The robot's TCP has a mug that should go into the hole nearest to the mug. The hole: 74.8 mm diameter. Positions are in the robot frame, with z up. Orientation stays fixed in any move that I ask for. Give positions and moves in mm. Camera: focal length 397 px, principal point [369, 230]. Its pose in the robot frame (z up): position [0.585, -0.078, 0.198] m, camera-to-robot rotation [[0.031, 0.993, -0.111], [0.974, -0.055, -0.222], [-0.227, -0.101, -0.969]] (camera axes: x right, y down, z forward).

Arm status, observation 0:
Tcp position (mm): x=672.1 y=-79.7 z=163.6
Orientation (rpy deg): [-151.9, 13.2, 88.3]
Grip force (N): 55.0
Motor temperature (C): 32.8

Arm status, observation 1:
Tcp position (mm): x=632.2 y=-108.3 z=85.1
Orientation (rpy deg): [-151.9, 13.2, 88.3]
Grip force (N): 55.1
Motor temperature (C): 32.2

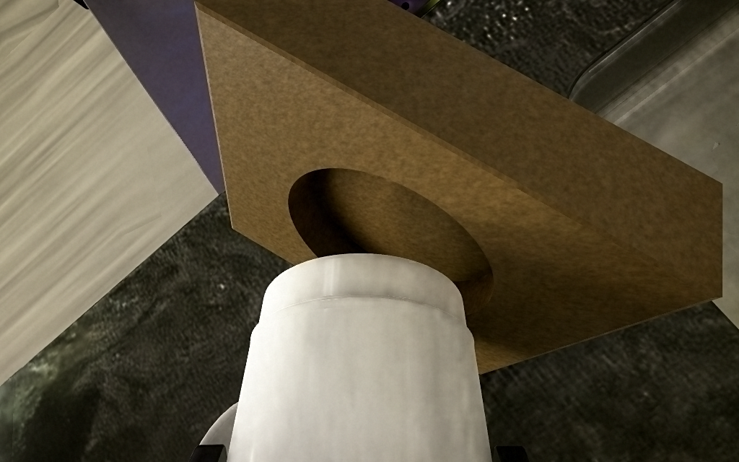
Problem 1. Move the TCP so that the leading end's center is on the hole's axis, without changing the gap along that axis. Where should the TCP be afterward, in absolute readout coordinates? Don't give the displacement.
x=626.6 y=-106.2 z=95.0
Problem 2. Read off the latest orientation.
[-151.9, 13.2, 88.3]
